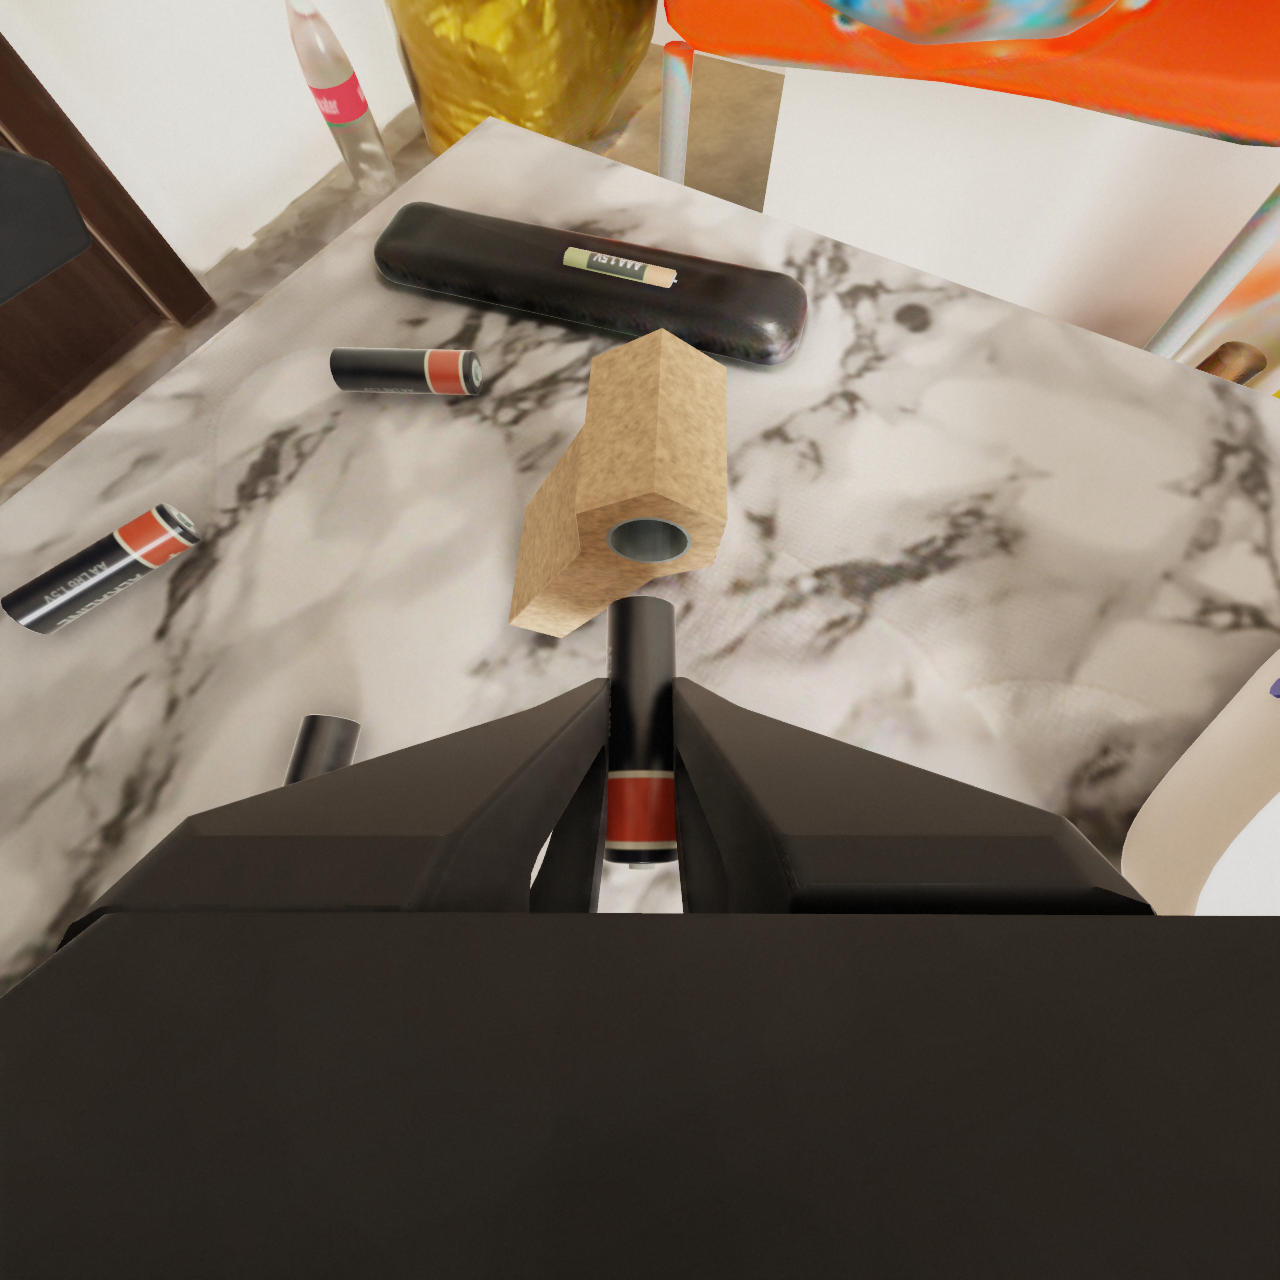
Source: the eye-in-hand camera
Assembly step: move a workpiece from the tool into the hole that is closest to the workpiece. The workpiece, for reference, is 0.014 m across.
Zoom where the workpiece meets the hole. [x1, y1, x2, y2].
[410, 450, 830, 870]
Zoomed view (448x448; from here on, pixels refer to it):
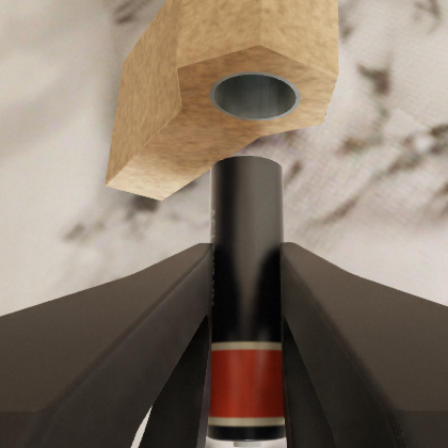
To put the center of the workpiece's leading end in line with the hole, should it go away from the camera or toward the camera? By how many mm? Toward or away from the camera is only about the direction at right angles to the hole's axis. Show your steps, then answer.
Leading end at [246, 167], hole at [254, 98]
Gap along the axis ≈ 10.2 mm
Pushed straight in, it lands at [248, 121]
Its miss has a component of 23.3 px away from the camera
Scale that way ≈ 2.67 px/mm
Offset = 23.3 / 2.67 = 8.7 mm
So: toward, 8.7 mm
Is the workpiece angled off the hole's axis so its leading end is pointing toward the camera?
yes
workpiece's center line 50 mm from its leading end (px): [247, 446]
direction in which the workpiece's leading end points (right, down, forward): [0.00, -0.95, 0.30]
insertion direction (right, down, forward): [0.05, -0.93, 0.37]
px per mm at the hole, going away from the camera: 2.9
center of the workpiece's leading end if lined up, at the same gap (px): [252, 147]
